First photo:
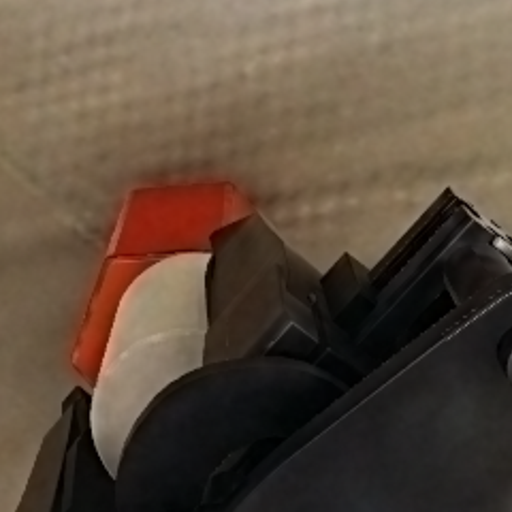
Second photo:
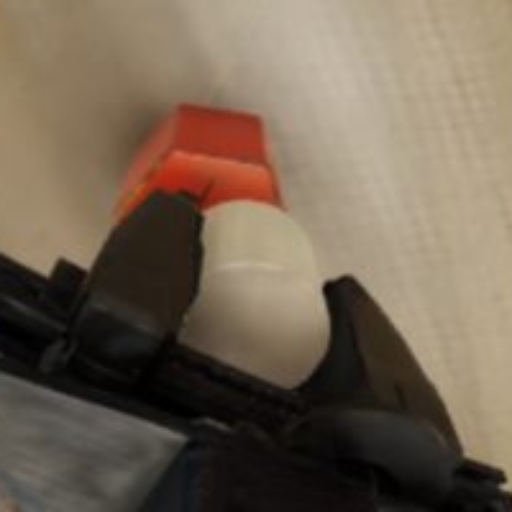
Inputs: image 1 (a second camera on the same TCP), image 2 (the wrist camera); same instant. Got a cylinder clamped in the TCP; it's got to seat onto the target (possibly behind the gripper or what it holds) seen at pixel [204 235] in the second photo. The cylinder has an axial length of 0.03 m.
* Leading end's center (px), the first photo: (201, 334)
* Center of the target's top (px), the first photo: (185, 349)
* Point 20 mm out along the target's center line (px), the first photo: (178, 405)
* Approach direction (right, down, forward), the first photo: [0.13, -0.20, 0.97]
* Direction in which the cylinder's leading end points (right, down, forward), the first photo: [0.12, -0.20, 0.97]
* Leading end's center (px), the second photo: (243, 263)
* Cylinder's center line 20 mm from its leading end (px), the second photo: (246, 309)
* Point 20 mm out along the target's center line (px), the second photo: (203, 275)
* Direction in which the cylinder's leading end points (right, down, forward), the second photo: [-0.09, -0.20, 0.98]
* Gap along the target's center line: 10.2 mm
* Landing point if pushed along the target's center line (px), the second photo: (241, 243)
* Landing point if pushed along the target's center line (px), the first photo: (203, 309)
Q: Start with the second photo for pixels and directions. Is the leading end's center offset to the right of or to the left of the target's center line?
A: Right
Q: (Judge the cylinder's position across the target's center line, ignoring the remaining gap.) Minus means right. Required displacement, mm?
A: 8.2 mm
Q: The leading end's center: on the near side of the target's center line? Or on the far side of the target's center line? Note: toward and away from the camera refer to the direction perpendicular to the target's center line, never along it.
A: Far side
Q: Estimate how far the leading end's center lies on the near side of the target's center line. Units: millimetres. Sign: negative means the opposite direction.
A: -2.0
